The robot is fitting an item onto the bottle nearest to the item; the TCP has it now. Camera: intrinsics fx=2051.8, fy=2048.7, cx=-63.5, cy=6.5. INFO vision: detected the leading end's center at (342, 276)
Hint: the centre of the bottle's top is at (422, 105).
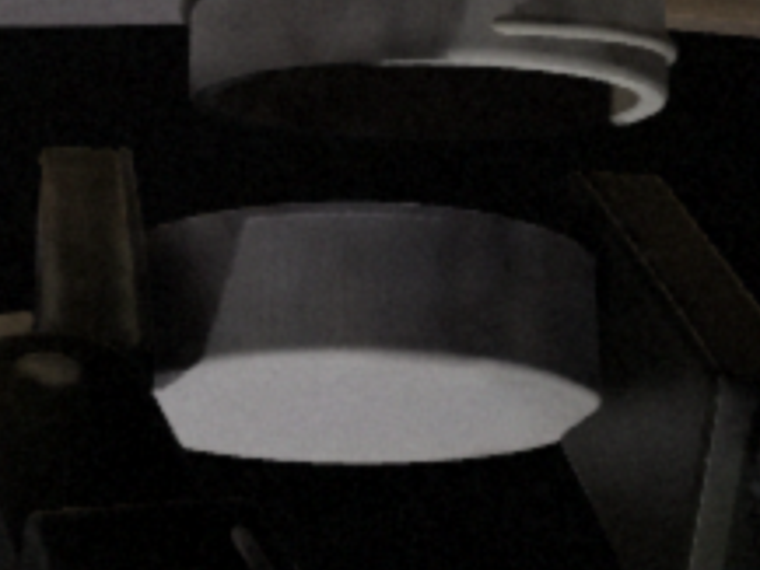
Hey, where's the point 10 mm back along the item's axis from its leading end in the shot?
(345, 398)

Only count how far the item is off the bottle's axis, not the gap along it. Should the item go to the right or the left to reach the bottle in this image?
The right

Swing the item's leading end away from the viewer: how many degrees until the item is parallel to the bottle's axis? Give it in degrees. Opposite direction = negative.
-10

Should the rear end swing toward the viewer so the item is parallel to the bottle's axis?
No

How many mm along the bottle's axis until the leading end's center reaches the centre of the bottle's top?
11.6 mm

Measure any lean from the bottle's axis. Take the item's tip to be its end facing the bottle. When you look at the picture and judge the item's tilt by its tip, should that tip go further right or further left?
The tip should go further right.

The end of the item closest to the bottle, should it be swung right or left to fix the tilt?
It should be swung right.

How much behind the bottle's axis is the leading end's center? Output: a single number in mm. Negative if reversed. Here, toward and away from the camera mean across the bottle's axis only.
15.1

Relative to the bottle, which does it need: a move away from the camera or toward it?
toward

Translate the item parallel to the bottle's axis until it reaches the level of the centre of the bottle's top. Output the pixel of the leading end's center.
(342, 136)

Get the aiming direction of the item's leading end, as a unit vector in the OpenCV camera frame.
[0.05, -0.92, 0.39]
